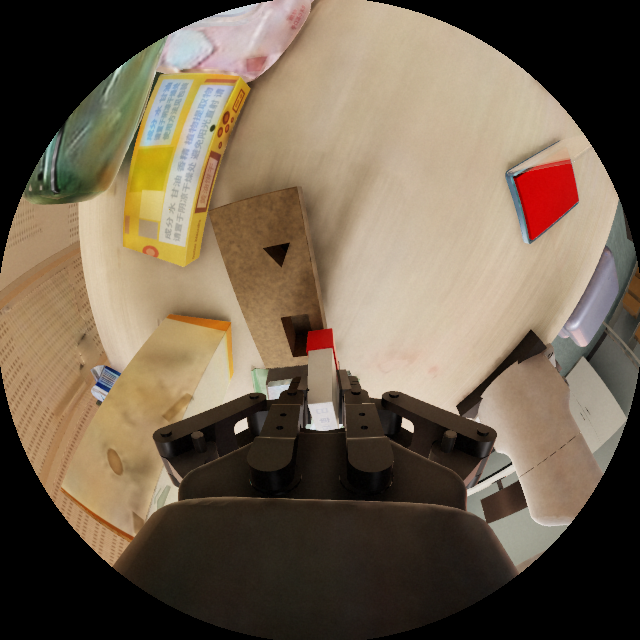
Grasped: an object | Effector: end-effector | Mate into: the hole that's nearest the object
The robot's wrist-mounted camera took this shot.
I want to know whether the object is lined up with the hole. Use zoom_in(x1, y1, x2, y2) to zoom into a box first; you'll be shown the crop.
zoom_in(230, 300, 400, 470)
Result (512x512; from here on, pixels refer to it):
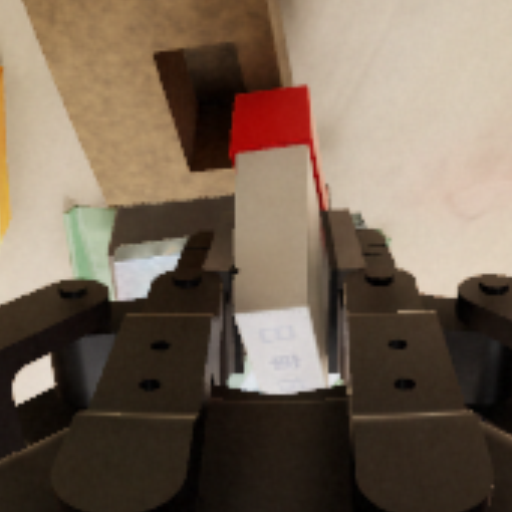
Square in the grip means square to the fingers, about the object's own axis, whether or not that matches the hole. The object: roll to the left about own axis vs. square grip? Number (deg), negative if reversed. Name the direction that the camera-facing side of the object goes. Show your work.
Across its leading end, its midline runs from x=249, y=154 to x=318, y=145
Square in the fingers, that would run from x=248, y=150 to x=319, y=149
So it's rolled about 8° to the left
=> 8
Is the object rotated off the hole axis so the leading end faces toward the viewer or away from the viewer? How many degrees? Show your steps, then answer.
If it were straight, the object would be seen about 42° from end-on
It's seen about 38° from end-on
Its back end leans 42 - 38 = 4° toward the viewer, so its leading end points away from the viewer
=> away, 4°
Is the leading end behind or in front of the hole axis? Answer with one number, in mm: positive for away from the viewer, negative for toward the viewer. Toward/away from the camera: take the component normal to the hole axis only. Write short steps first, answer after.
Leading end at x=283, y=150, hole at x=210, y=112
Gap along the axis ≈ 3.7 mm
Pushed straight in, it lands at x=283, y=140
Its miss has a component of 25.6 px away from the viewer
Scale that way ≈ 3.0 px/mm
Offset = 25.6 / 3.0 = 8.5 mm
=> 8.5
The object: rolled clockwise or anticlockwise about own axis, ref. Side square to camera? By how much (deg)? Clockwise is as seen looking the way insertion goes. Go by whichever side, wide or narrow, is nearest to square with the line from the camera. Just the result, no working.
anticlockwise, 9°
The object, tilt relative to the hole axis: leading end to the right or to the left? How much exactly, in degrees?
right, 1°
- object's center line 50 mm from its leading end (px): x=285, y=302
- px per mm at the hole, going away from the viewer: 3.1
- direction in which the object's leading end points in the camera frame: [0.01, -0.50, 0.86]
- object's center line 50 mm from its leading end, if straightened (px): x=288, y=313
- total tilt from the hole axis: 4°
